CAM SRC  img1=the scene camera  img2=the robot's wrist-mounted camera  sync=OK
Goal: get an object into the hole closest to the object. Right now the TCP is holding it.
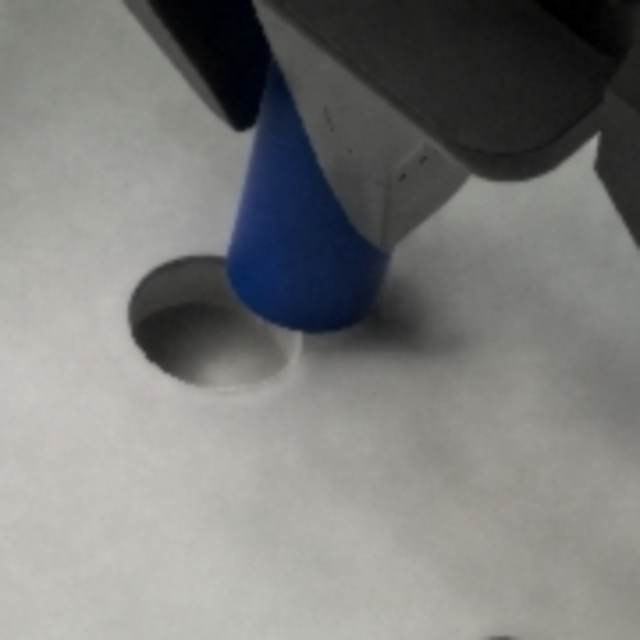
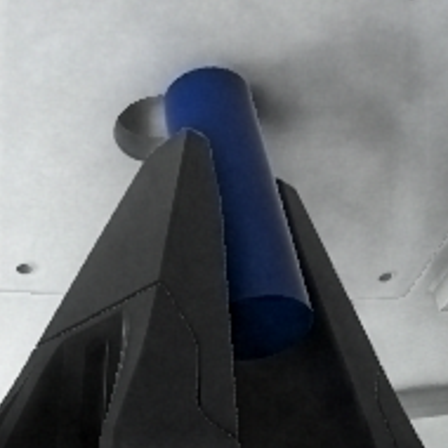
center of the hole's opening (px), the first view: [215, 321]
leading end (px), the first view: [304, 276]
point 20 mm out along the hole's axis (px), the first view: [244, 187]
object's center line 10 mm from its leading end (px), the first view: [320, 209]
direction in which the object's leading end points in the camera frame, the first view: [-0.19, 0.62, 0.76]
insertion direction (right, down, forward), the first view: [-0.18, 0.61, 0.77]
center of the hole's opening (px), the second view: [160, 131]
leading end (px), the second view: [206, 100]
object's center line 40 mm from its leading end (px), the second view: [244, 279]
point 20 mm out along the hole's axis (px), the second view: [170, 212]
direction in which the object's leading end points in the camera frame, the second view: [-0.17, -0.66, 0.73]
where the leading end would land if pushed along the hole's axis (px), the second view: [206, 99]
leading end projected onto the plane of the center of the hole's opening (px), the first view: [303, 278]
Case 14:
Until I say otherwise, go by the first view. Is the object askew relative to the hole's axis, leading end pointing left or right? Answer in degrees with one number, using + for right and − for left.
-0.3
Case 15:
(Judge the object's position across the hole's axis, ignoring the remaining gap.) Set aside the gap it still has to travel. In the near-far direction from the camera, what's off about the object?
It's too far from the camera.
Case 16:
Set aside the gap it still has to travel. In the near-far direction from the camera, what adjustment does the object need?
Move it nearer the camera.
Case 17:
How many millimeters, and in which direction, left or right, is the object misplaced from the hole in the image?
8 mm, right
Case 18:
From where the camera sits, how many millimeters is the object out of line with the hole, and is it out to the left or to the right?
8 mm, to the right
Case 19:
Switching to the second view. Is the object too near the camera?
Yes
